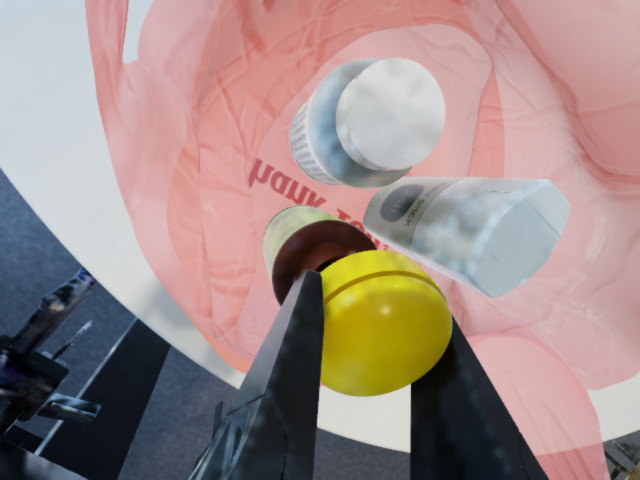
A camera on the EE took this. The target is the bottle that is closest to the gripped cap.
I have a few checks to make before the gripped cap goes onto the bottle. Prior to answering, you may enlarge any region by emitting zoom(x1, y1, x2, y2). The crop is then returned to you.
zoom(240, 190, 530, 480)
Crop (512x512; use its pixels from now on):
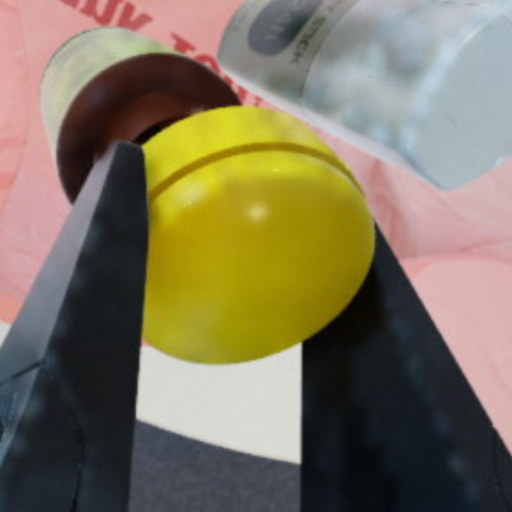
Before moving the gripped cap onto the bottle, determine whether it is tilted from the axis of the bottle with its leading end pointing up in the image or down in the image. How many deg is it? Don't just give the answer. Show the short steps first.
Leading end at (222, 211)
10 mm back along its center line: (242, 253)
If it were straight, that would be at (244, 236)
The difference has a component of 18.4 px down in the image
At about 6.25 px/mm, that's 18.4 / 6.25 = 2.9 mm
Its tail end leans asin(2.9 / 10) = 17° that way, so its leading end points up in the image
=> Up, 17°
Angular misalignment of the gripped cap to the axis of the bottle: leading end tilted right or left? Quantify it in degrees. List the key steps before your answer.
Leading end at (222, 211)
10 mm back along its center line: (242, 253)
If it were straight, that would be at (244, 236)
The difference has a component of 0.6 px left
At about 6.34 px/mm, that's 0.6 / 6.34 = 0.1 mm
Its tail end leans asin(0.1 / 10) = 1° that way, so its leading end points right
=> Right, 1°
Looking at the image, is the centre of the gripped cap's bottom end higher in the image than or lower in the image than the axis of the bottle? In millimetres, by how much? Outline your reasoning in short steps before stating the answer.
Leading end at (222, 211), bottle at (186, 187)
Gap along the axis ≈ 26.3 mm
Pushed straight on, it lands at (179, 163)
Its miss has a component of 25.0 px up in the image
Scale that way ≈ 4.63 px/mm
Offset = 25.0 / 4.63 = 5.4 mm
=> Higher, 5.4 mm
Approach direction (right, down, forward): [-0.21, -0.18, 0.96]
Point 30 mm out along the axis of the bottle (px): (237, 250)
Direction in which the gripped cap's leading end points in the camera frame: [-0.19, -0.46, 0.87]
